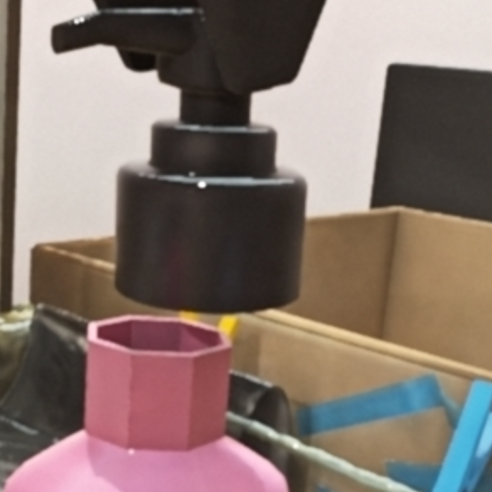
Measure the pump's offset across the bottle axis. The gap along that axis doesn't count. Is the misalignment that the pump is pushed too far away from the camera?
No
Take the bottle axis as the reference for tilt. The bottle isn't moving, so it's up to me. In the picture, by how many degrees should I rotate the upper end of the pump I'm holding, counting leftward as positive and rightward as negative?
-2°
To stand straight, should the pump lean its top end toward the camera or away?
away
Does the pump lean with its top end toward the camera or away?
toward
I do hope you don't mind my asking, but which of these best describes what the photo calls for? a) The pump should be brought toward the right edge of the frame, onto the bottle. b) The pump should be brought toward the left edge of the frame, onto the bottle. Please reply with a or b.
b
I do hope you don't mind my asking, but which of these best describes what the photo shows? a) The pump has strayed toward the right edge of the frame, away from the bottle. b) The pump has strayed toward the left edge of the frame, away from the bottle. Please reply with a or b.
a
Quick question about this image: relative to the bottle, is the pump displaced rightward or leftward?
It's displaced rightward.
